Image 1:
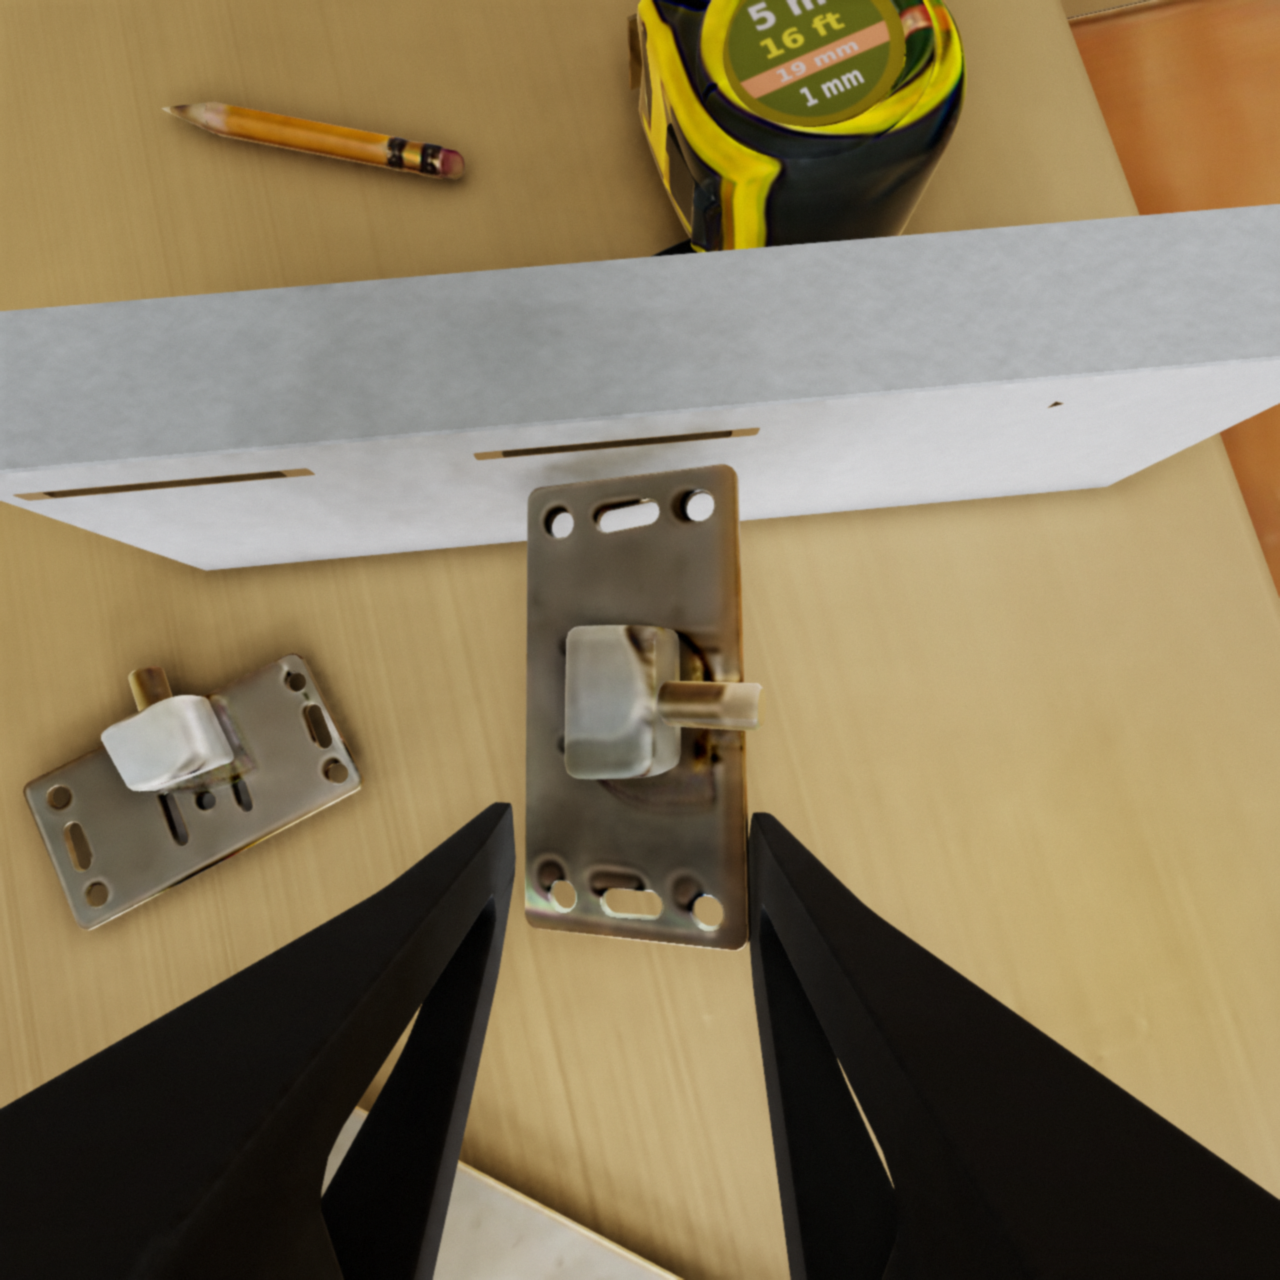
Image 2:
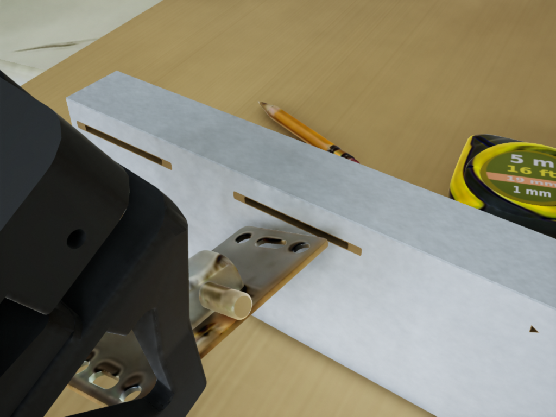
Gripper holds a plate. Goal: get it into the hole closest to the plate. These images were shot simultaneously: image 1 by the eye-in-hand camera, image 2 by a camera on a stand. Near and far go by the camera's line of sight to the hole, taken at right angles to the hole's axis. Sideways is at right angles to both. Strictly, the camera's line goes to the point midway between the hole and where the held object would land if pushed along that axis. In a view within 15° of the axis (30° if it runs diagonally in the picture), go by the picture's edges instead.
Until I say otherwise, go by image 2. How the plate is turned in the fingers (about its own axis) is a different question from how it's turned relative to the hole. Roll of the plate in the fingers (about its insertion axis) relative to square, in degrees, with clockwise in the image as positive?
-22°
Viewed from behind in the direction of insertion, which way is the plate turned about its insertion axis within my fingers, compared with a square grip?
Anticlockwise
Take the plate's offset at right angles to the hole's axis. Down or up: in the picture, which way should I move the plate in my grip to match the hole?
up
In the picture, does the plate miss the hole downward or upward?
It misses downward in the picture.
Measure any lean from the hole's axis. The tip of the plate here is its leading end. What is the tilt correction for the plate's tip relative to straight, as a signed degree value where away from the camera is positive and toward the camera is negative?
+4°
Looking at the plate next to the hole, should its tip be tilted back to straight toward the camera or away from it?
Its tip should be tilted back away from the camera.
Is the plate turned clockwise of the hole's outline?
No.
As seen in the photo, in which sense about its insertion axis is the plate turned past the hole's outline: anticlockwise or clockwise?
anticlockwise
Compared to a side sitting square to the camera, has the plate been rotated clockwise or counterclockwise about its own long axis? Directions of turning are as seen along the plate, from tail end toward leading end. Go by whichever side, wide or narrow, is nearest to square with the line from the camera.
clockwise
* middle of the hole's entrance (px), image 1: (617, 444)
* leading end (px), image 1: (625, 475)
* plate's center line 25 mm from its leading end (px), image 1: (627, 619)
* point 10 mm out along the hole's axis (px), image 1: (622, 499)
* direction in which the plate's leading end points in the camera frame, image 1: [-0.01, -1.00, 0.09]
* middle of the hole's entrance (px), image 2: (294, 222)
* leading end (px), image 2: (286, 232)
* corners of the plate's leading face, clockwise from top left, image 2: (245, 224), (330, 236), (332, 241), (247, 229)
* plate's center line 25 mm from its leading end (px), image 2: (231, 277)
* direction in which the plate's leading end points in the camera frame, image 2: [0.65, -0.50, 0.57]
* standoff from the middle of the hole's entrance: 0.0057 m
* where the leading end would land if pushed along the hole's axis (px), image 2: (296, 223)
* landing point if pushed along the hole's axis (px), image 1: (622, 443)
